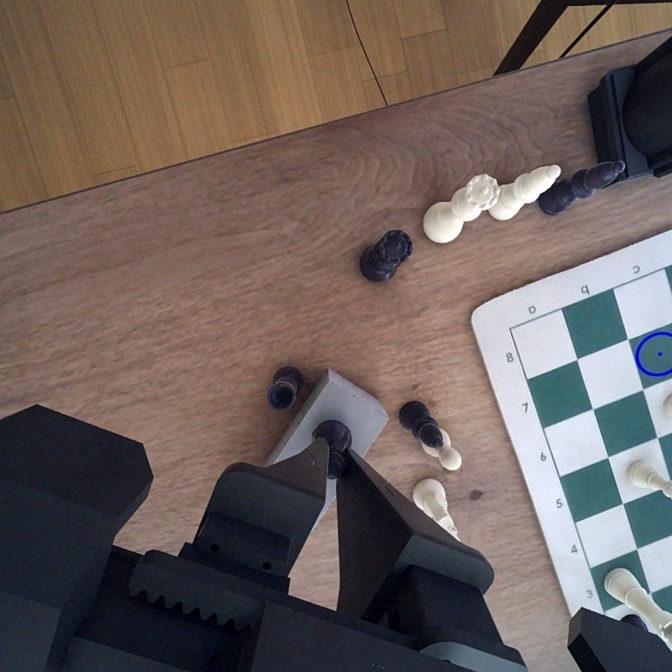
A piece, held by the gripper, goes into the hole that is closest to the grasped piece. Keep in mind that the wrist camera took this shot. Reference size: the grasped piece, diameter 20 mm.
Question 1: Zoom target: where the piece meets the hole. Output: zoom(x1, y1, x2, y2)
zoom(280, 410, 380, 510)
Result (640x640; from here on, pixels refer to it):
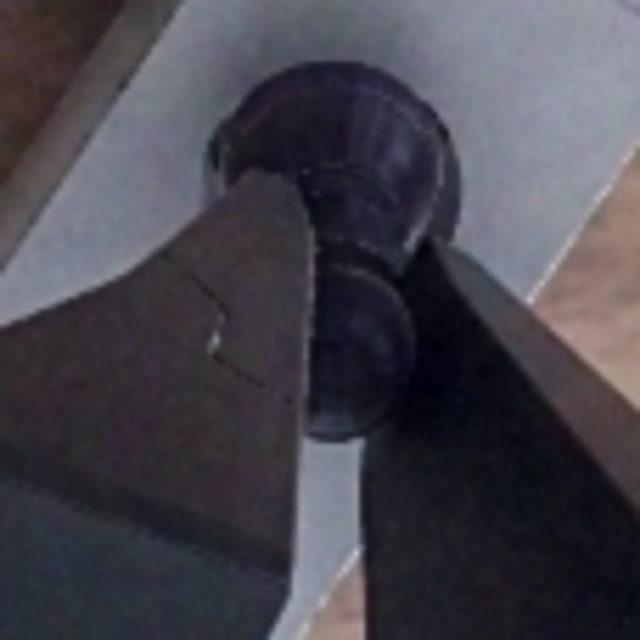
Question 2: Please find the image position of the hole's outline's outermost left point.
[198, 200]
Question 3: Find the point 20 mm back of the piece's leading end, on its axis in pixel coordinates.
[333, 305]
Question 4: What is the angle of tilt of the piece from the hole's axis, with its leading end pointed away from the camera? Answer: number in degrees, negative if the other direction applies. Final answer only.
-9
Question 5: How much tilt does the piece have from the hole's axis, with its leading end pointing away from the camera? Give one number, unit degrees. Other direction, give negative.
-9
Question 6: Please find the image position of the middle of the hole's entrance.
[330, 192]
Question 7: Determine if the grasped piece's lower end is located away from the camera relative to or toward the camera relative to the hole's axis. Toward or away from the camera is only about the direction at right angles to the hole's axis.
Toward
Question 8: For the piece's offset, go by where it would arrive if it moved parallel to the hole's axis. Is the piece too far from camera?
No
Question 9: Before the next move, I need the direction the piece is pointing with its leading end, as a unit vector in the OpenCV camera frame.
[-0.02, -0.24, 0.97]
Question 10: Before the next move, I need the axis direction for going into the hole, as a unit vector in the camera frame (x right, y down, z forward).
[-0.04, -0.08, 1.00]
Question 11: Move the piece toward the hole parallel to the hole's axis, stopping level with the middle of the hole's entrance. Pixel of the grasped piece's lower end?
[330, 142]
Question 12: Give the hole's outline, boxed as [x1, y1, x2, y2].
[197, 63, 462, 319]
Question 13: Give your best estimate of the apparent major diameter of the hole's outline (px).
265
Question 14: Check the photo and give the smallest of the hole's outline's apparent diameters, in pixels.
254
